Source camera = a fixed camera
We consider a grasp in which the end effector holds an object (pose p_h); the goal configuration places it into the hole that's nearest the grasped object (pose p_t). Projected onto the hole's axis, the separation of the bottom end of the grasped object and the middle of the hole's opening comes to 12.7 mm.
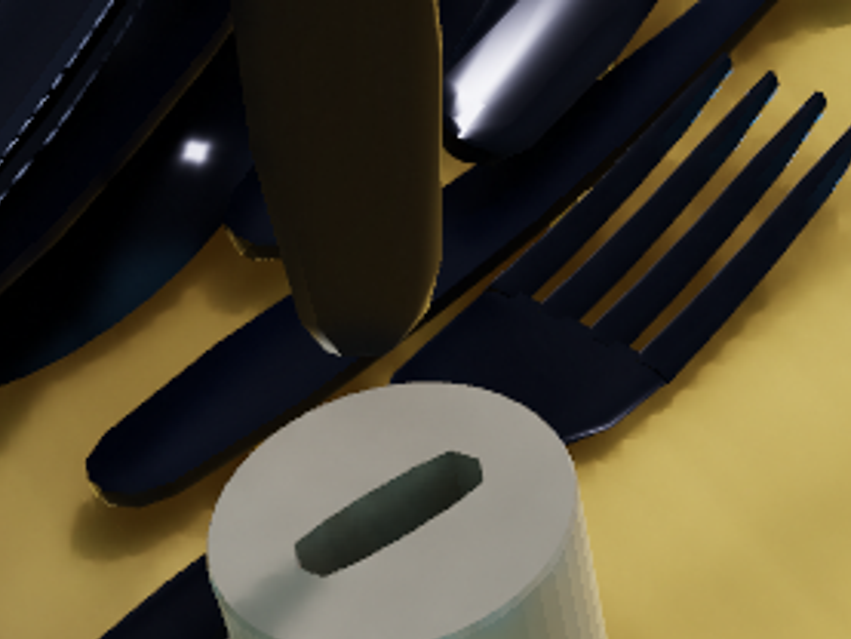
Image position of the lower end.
(380, 339)
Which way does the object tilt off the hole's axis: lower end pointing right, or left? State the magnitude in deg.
3.6° left
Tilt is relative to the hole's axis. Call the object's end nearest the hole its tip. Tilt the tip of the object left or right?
Right
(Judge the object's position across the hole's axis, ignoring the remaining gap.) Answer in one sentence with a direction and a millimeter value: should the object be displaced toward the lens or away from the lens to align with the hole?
It should be displaced 2.8 mm toward the lens.
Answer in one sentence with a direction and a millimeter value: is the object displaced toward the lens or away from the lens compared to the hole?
It is displaced 2.8 mm away from the lens.
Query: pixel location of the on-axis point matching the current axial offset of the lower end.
(352, 375)
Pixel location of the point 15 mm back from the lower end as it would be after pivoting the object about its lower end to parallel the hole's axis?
(334, 153)
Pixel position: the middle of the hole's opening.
(388, 513)
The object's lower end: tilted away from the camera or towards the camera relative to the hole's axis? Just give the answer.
away
